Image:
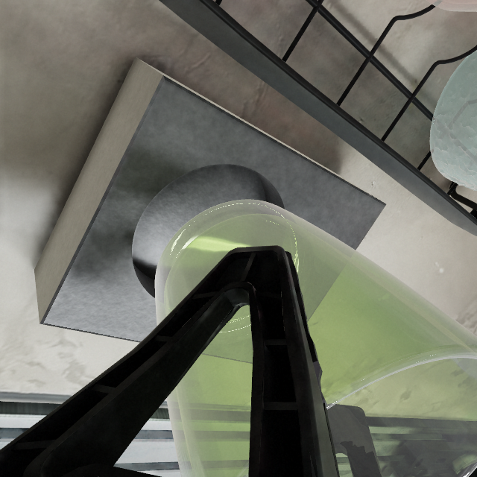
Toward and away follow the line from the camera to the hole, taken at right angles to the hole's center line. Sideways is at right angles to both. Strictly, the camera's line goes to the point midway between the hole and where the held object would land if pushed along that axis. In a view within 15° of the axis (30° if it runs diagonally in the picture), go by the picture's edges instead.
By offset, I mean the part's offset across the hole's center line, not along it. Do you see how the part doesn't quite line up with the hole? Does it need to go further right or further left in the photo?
It needs to go further right.

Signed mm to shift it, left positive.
-0.7 mm

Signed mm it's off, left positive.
0.7 mm

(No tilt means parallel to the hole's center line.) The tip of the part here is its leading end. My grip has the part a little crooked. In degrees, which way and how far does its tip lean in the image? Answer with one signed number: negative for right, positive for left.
-3°

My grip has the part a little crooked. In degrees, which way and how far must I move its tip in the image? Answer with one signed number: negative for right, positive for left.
3°
